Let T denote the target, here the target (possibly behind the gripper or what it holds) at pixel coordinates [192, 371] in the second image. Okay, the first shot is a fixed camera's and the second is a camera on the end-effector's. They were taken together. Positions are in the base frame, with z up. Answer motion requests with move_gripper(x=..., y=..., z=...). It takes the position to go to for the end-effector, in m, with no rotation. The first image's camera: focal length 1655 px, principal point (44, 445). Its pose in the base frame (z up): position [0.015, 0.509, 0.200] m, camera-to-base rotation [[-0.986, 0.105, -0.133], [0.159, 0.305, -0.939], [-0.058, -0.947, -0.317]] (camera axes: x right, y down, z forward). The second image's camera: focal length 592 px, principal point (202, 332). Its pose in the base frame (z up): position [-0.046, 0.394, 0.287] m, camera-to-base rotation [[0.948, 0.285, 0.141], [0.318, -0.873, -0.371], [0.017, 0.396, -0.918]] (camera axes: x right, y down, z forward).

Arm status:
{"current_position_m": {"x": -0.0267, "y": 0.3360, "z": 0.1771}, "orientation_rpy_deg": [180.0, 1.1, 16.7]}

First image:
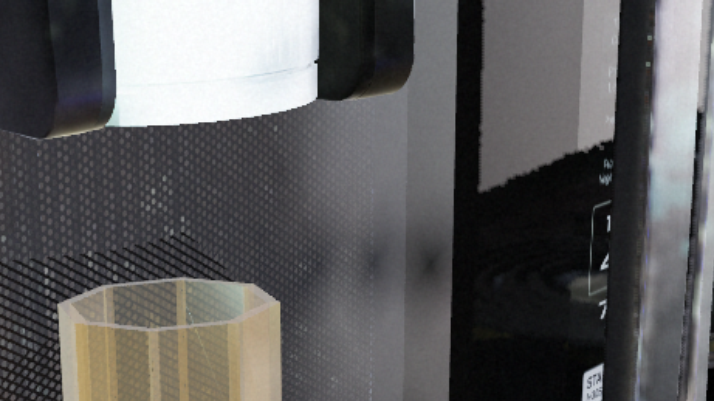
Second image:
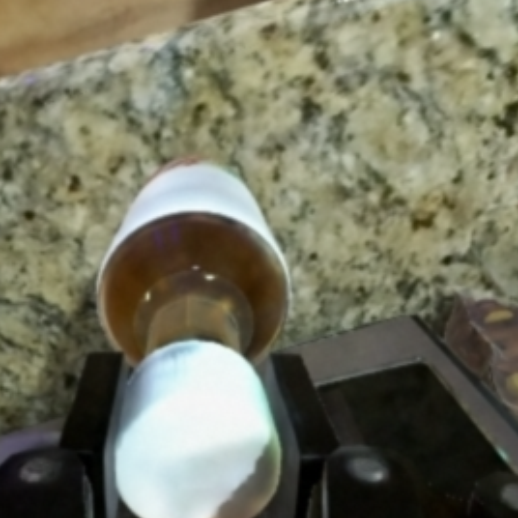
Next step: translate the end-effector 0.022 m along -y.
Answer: move_gripper(x=-0.0267, y=0.3140, z=0.1771)

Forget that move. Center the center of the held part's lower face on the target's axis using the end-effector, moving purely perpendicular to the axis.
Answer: move_gripper(x=-0.0260, y=0.3328, z=0.1771)
